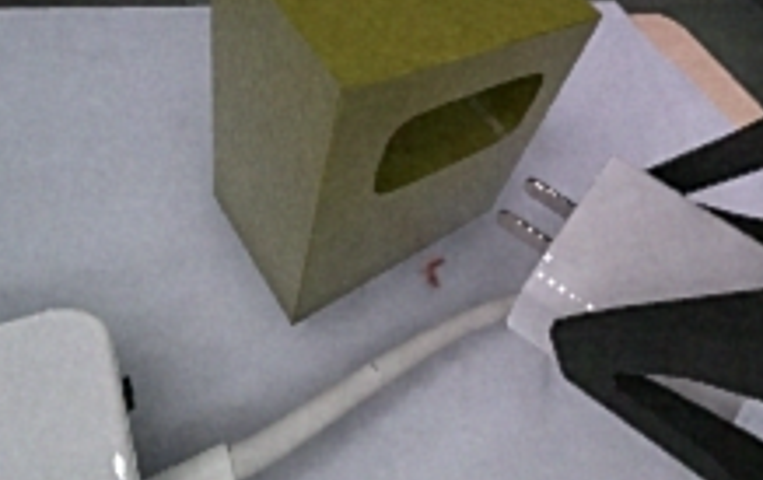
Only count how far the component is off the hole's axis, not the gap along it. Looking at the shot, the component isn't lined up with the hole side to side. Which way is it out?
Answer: Left
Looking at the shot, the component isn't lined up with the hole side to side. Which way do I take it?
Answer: Right
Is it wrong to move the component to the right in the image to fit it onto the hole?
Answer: No
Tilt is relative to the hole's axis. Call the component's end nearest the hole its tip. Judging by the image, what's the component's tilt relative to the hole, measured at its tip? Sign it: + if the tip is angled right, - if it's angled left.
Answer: -15.8°
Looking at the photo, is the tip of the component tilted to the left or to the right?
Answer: To the left.
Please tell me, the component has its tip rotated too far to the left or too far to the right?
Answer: Too far to the left.
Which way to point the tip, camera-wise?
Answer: Away from the camera.
